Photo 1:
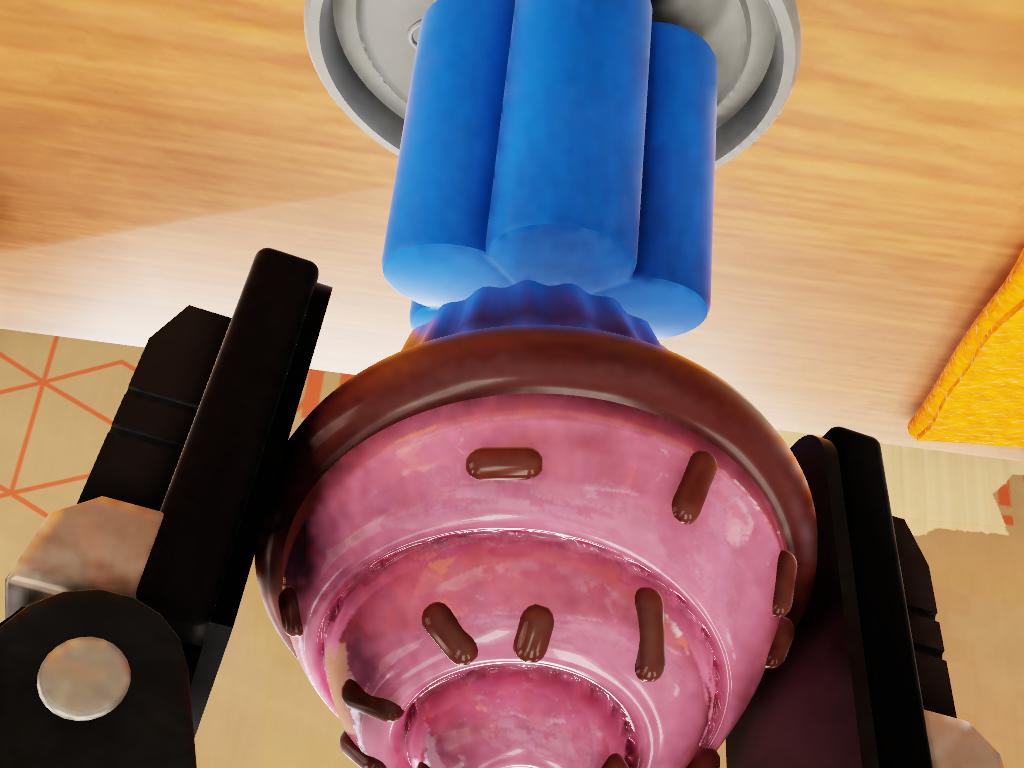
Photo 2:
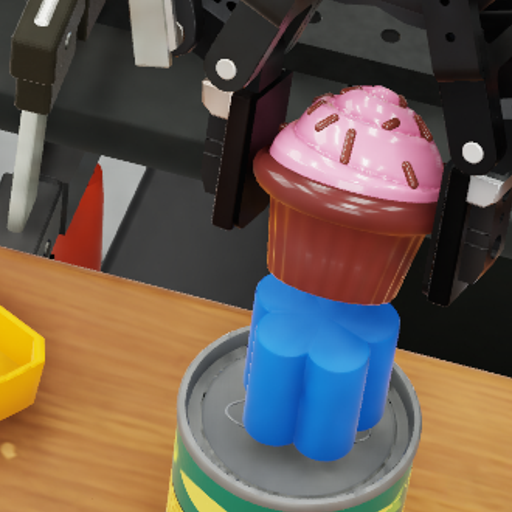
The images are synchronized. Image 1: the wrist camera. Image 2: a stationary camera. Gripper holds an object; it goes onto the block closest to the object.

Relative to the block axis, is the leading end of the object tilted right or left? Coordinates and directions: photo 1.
left

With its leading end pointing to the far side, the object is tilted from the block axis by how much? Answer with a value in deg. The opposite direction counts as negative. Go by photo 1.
32
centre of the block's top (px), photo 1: (539, 310)
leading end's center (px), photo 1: (533, 403)
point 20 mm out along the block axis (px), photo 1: (523, 472)
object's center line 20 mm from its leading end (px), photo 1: (534, 525)
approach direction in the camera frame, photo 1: [0.10, -0.92, 0.38]
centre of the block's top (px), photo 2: (323, 314)
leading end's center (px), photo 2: (330, 283)
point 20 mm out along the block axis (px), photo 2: (332, 260)
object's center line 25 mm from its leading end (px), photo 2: (354, 189)
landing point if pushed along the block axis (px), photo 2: (325, 314)
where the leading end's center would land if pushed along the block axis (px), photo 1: (542, 310)
